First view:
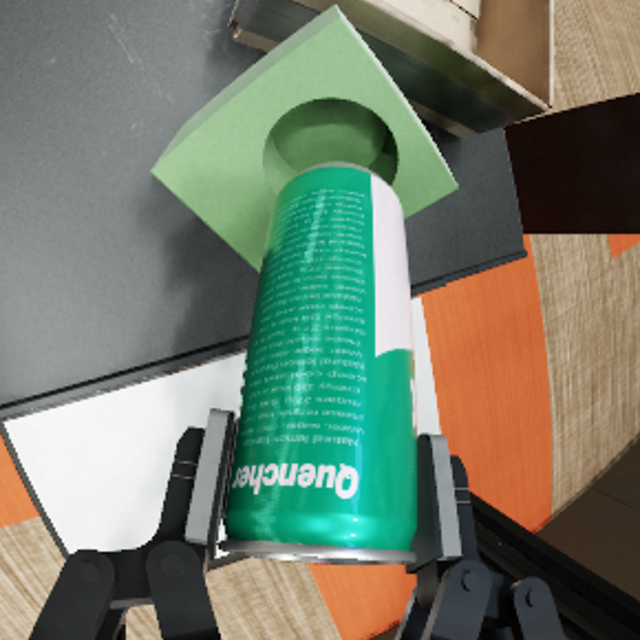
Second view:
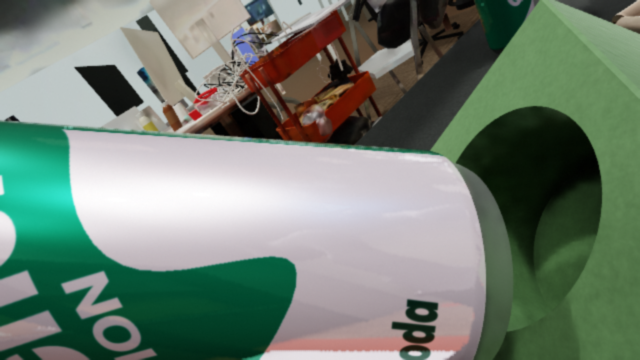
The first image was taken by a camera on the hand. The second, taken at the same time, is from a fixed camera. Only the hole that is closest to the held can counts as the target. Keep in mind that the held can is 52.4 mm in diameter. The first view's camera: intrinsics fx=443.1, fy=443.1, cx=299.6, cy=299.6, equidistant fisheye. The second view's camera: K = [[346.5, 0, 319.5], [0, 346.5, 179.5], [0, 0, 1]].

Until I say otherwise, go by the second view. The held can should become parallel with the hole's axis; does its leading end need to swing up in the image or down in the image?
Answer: Down

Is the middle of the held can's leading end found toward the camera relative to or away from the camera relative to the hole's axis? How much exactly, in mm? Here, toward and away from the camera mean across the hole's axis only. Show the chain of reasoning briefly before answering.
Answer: The second view: leading end at [450, 262], hole at [493, 213]
The first view: leading end at [338, 206], hole at [330, 162]
Let g be the gap along the axis, d the offset away from the second view's camera, and s the offset downward in the second view
s ≈ 14.3 mm
In the second view it looks 5.9 mm out along the axis: 0.81 g + 0.59 d - 0.05 s = 5.9
In the first view it looks 2.1 mm across the axis (right is positive): -0.99 d - 0.13 s = 2.1
Solving: g = 11.1 mm, d = -4.0 mm
So: Toward, 4.0 mm

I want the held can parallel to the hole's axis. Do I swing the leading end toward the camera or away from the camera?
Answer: Away
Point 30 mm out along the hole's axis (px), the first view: [332, 198]
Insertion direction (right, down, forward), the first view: [0.04, -0.68, 0.73]
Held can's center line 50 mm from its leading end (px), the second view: [236, 255]
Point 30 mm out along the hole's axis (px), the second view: [385, 184]
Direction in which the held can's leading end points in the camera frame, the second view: [0.99, 0.06, 0.12]
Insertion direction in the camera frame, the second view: [0.95, 0.26, 0.16]
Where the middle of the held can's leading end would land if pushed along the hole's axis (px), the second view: [490, 272]
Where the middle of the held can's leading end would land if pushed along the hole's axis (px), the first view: [337, 192]

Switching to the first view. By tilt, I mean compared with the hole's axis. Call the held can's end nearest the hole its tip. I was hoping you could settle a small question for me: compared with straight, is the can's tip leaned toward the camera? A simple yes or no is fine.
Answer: Yes

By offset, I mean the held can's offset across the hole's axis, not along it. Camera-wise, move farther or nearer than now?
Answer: Nearer

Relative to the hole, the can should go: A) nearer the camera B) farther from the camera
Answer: A
